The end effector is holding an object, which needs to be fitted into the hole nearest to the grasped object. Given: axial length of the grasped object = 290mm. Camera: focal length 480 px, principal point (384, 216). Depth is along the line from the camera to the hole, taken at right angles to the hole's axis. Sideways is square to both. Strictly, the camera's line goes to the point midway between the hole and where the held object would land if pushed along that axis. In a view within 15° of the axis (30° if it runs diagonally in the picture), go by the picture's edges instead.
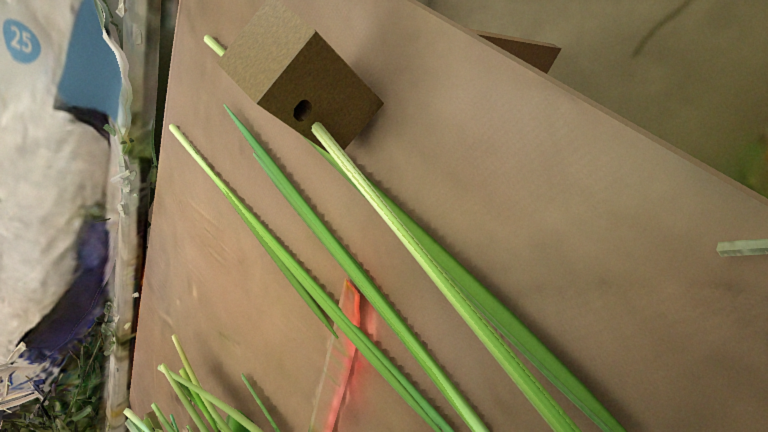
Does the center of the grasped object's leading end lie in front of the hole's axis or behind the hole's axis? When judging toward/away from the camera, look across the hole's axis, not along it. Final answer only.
behind

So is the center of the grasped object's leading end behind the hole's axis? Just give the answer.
yes

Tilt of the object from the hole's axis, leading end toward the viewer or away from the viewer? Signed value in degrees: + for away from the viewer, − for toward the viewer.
+11

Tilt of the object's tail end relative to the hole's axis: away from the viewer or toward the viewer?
toward

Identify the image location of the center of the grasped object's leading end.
(315, 126)

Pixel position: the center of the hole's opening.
(302, 110)

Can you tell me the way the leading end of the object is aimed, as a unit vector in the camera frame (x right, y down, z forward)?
[-0.49, -0.60, 0.63]

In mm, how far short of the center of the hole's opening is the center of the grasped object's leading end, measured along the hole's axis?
1.0 mm

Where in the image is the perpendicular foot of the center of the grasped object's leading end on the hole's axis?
(304, 112)

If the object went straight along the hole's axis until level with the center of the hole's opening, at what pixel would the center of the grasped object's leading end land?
(314, 125)

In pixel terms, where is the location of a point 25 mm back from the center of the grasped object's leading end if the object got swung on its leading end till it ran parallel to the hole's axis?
(356, 165)
